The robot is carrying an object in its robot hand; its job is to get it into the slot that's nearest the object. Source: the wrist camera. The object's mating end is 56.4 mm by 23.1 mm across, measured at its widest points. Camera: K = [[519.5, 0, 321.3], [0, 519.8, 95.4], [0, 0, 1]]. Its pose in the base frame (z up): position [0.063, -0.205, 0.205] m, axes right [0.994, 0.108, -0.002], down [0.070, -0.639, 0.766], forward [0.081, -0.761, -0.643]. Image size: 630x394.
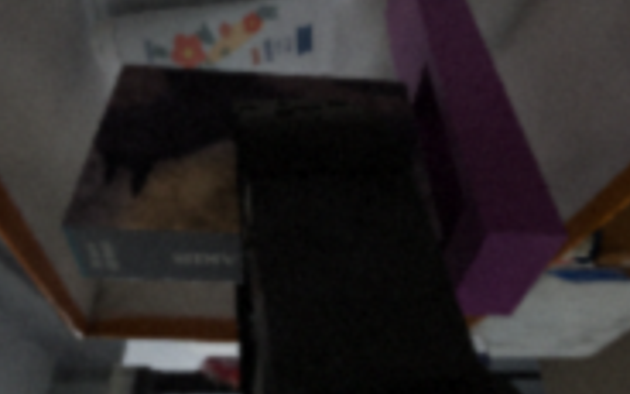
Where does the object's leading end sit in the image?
[413, 174]

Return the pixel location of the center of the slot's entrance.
[432, 151]

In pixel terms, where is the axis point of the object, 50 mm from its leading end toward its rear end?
[237, 167]

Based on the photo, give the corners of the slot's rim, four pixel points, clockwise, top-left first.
[425, 59], [465, 205], [439, 260], [409, 114]

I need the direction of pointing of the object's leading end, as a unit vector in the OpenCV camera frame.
[0.99, 0.06, 0.10]

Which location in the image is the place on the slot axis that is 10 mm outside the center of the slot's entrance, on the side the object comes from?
[399, 149]

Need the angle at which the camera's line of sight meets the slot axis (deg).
73.0°

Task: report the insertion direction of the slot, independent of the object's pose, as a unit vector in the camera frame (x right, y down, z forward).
[0.99, 0.07, 0.08]

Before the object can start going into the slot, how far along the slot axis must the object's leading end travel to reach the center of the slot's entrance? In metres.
0.0064 m

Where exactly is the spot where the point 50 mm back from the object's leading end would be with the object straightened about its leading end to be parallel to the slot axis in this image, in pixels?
[238, 164]

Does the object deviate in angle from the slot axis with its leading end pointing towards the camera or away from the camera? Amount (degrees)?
away, 1.0°

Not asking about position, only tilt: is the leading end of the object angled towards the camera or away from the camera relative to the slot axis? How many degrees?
away, 1.0°

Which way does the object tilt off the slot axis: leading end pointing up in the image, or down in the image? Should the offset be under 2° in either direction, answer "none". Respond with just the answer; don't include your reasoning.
none

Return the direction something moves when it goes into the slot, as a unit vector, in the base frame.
[1.00, 0.00, 0.00]

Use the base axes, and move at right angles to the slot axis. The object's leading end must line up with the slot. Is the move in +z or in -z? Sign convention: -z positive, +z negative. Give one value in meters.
0.0080

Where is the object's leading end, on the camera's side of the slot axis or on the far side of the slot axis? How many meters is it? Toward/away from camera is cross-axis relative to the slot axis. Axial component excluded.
Hard to tell from this view: somewhere between 0.0080 m to the camera's side and 0.0060 m to the far side. I'd look again from closer, or from another side.
